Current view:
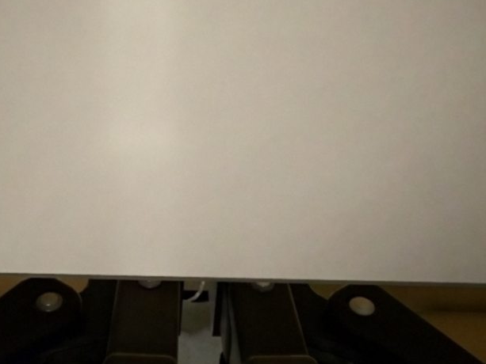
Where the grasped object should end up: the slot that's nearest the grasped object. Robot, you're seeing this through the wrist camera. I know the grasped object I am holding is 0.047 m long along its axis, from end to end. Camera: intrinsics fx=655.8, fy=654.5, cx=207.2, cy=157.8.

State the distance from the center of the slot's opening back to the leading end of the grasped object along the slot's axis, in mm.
0.5
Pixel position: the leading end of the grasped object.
(186, 303)
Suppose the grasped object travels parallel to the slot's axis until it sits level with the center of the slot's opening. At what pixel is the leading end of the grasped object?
(186, 304)
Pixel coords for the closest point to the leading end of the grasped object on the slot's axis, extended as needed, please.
(186, 294)
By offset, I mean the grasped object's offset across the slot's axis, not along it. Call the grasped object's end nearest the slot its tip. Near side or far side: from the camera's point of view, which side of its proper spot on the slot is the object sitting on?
Near side
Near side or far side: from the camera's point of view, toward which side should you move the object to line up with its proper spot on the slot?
Far side
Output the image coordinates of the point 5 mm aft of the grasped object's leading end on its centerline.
(187, 286)
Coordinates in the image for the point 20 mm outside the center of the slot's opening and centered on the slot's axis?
(191, 232)
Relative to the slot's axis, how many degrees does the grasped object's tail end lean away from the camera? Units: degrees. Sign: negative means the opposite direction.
7.6
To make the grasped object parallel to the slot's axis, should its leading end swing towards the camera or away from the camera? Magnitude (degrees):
7.6° away
